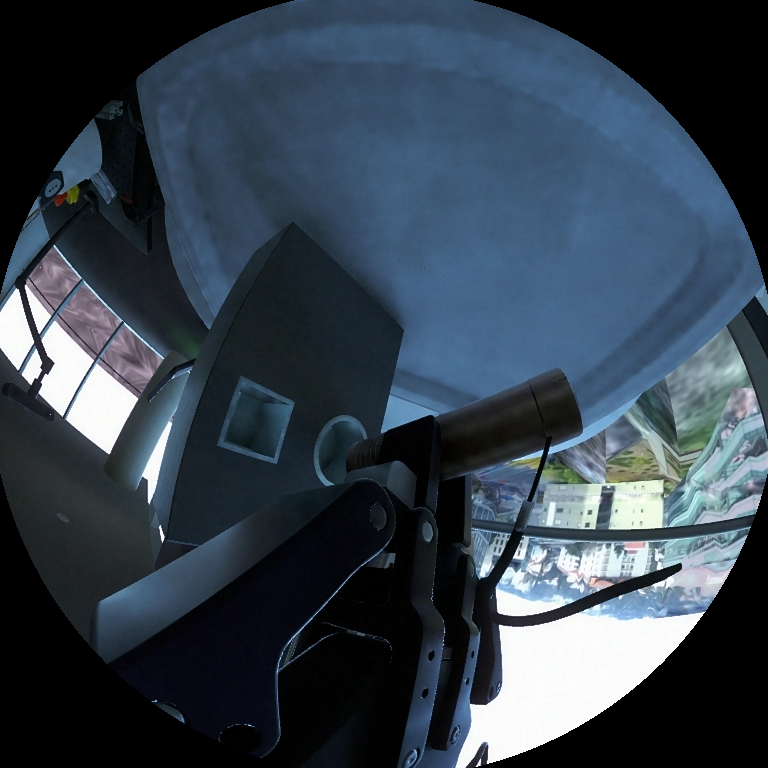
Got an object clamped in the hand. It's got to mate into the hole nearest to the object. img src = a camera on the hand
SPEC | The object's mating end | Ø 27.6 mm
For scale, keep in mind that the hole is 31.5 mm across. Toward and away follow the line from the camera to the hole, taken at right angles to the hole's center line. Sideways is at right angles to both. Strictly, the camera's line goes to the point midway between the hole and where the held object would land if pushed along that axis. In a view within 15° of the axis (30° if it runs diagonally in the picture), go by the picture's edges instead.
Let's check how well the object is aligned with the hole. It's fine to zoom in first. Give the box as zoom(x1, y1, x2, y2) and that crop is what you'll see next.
zoom(260, 330, 590, 660)
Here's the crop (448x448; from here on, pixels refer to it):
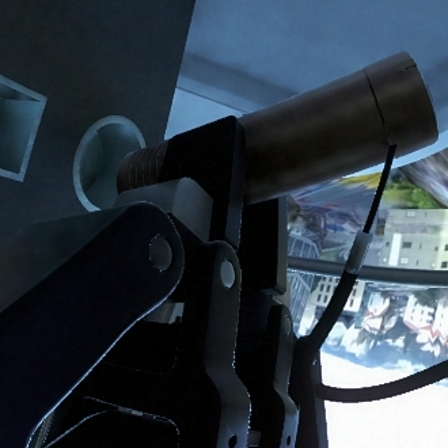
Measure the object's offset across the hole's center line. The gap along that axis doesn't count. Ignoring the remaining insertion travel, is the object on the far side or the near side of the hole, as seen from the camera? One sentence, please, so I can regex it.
It is on the far side.
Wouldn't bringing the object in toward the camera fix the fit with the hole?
Yes
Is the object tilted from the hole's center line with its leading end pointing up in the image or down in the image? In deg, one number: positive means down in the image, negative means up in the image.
22
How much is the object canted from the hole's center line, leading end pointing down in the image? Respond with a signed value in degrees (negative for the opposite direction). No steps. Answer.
22
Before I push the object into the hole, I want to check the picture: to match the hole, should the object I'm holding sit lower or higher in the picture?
higher
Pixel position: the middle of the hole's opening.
(113, 166)
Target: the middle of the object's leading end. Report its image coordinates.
(143, 190)
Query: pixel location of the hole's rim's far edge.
(141, 173)
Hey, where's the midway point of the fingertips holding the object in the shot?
(230, 163)
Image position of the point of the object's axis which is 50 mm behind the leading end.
(282, 148)
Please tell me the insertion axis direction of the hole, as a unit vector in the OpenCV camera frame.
[-0.80, 0.03, 0.60]
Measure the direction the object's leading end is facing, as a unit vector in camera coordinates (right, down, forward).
[-0.81, 0.38, 0.46]
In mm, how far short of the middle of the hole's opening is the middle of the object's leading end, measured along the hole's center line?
12.1 mm
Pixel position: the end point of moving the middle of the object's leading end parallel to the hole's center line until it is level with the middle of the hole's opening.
(117, 184)
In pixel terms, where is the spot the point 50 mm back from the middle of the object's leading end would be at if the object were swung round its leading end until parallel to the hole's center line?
(285, 216)
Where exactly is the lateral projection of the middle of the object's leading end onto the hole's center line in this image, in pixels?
(139, 172)
